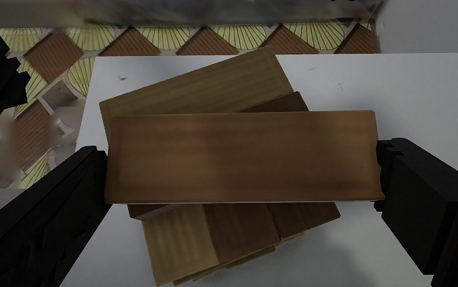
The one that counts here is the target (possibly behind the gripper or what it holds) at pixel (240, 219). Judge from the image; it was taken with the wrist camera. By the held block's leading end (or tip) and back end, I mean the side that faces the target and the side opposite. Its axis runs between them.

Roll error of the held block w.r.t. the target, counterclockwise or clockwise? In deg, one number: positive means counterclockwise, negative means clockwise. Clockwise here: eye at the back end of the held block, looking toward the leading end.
-19
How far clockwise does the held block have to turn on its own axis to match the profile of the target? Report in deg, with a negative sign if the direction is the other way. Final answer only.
-19
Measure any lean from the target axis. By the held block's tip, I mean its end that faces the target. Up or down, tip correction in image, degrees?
Down 7°
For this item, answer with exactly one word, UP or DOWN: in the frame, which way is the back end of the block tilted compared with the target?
DOWN
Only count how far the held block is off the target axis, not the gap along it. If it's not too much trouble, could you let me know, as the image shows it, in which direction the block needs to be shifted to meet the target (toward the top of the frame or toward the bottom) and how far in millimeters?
Toward the bottom of the frame, 13.5 mm
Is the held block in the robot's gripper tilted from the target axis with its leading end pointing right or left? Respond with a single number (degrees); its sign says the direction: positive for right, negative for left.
0
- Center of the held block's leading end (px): x=241, y=163
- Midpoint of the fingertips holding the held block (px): x=242, y=171
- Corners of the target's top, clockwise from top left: x=199, y=199, x=258, y=178, x=283, y=240, x=220, y=264
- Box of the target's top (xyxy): [199, 178, 283, 264]
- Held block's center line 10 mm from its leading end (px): x=241, y=157
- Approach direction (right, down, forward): [0.04, 0.35, 0.94]
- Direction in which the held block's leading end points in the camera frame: [0.03, 0.23, 0.97]
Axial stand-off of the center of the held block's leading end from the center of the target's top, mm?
Hard to tell when looking along the axis: about 14 to 25 mm. A look from the side would help.
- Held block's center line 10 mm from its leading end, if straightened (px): x=241, y=152
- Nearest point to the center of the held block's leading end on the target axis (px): x=240, y=211
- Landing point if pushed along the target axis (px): x=241, y=180
